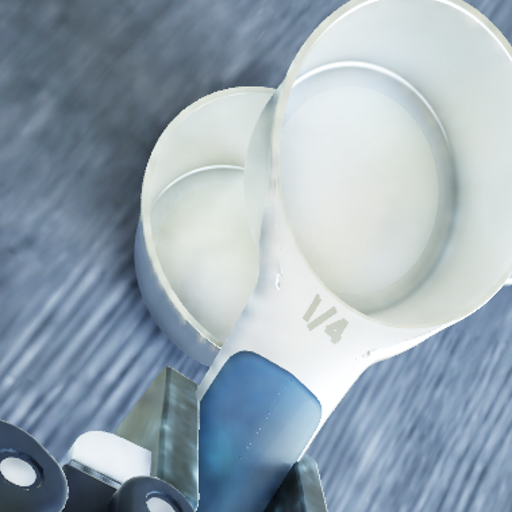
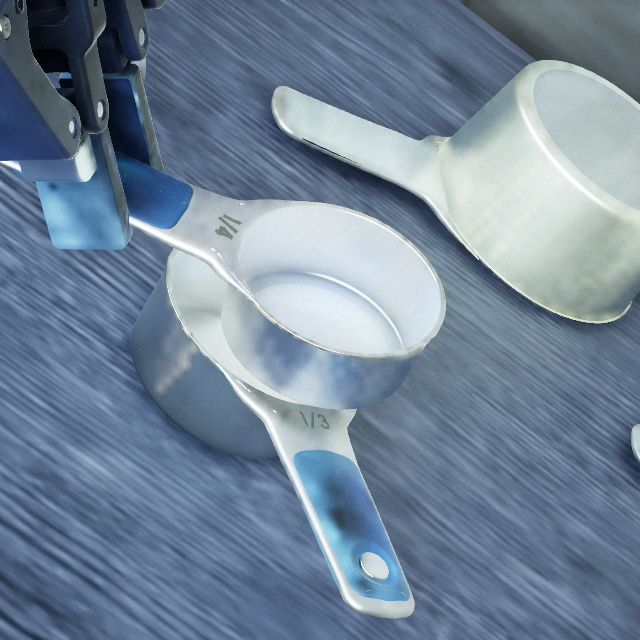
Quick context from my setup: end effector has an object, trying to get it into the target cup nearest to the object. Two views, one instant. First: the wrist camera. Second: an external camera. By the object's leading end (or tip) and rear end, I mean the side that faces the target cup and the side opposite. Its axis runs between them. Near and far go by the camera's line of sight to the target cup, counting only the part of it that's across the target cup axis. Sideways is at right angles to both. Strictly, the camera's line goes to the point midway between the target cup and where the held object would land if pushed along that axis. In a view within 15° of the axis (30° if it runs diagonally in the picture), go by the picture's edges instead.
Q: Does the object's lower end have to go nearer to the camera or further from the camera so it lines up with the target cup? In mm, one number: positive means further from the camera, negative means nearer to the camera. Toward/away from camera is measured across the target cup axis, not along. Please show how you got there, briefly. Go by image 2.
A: Image 2: leading end at (313, 340), target cup at (267, 317)
Image 1: leading end at (355, 194), target cup at (284, 229)
Let g be the gap along the axis, d the offset away from image 2's camera, and s the offset to the right in image 2
s ≈ 14.1 mm
In image 2 it looks 2.9 mm out along the axis: 0.83 g + 0.56 d - 0.01 s = 2.9
In image 1 it looks 5.0 mm across the axis (down is positive): -0.99 d - 0.12 s = 5.0
Solving: g = 8.2 mm, d = -6.8 mm
Final answer: 6.8
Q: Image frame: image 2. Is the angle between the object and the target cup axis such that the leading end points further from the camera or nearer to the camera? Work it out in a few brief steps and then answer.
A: If it were straight, the object would be seen about 56° from end-on
It's seen about 49° from end-on
Its rear end leans 56 - 49 = 7° nearer to the camera, so its leading end points further from the camera
Final answer: Further
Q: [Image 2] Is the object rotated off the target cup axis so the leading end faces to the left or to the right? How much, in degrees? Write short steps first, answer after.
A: Leading end at (313, 340)
20 mm back along its center line: (335, 289)
If it were straight, that would be at (352, 294)
The difference has a component of 15.8 px to the left
At about 3.65 px/mm, that's 15.8 / 3.65 = 4.3 mm
Its rear end leans asin(4.3 / 20) = 12° that way, so its leading end points to the right
Final answer: 12° right
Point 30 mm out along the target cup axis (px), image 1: (353, 166)
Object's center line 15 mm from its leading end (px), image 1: (391, 181)
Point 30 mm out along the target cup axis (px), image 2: (324, 247)
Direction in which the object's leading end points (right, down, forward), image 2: [-0.30, 0.70, 0.64]
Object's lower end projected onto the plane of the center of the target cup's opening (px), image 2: (298, 359)
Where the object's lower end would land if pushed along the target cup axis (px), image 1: (336, 210)
